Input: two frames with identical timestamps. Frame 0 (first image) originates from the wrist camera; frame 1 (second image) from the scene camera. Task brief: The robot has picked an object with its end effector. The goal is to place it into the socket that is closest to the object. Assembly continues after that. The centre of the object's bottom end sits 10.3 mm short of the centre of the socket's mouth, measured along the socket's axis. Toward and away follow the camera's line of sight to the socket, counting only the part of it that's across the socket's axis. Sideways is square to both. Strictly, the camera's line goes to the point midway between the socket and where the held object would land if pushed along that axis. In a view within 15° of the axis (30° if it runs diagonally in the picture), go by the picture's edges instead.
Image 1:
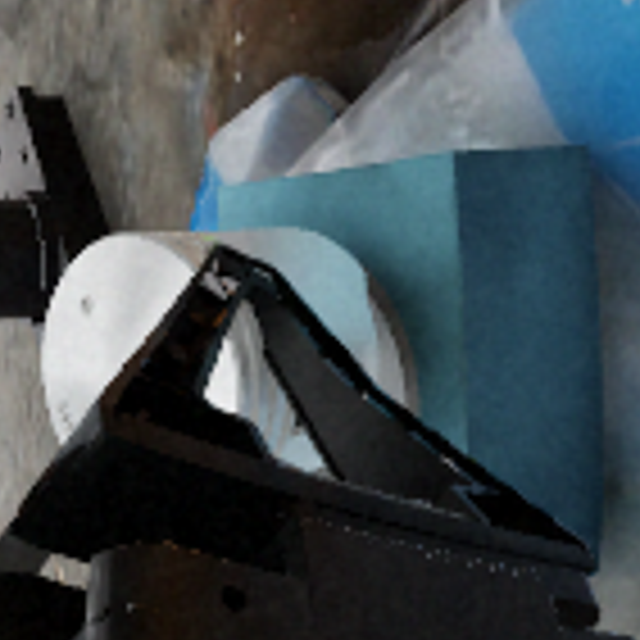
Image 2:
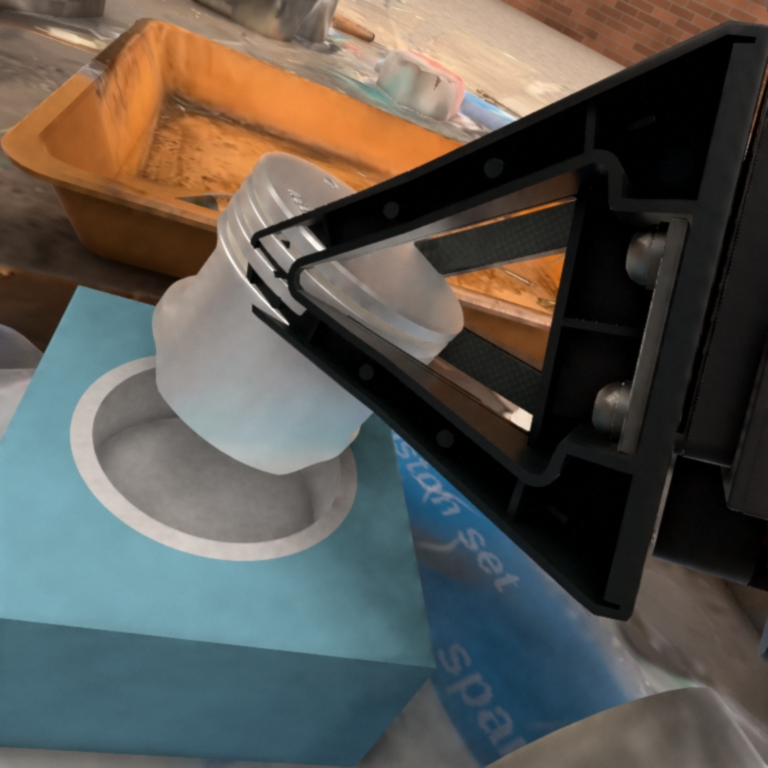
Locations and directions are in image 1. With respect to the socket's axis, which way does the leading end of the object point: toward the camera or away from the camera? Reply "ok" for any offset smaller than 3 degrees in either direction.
away
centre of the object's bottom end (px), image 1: [287, 350]
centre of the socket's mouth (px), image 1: [321, 386]
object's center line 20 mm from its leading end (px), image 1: [225, 361]
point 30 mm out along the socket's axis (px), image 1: [205, 407]
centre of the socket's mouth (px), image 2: [225, 442]
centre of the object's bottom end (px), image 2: [248, 384]
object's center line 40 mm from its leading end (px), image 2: [352, 259]
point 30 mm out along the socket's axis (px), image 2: [263, 340]
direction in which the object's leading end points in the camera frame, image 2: [-0.64, 0.66, 0.39]
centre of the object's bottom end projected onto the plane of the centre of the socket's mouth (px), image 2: [236, 416]
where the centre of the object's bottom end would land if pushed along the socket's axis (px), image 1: [324, 343]
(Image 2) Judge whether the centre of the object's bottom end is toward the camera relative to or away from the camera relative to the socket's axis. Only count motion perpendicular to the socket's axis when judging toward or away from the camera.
away
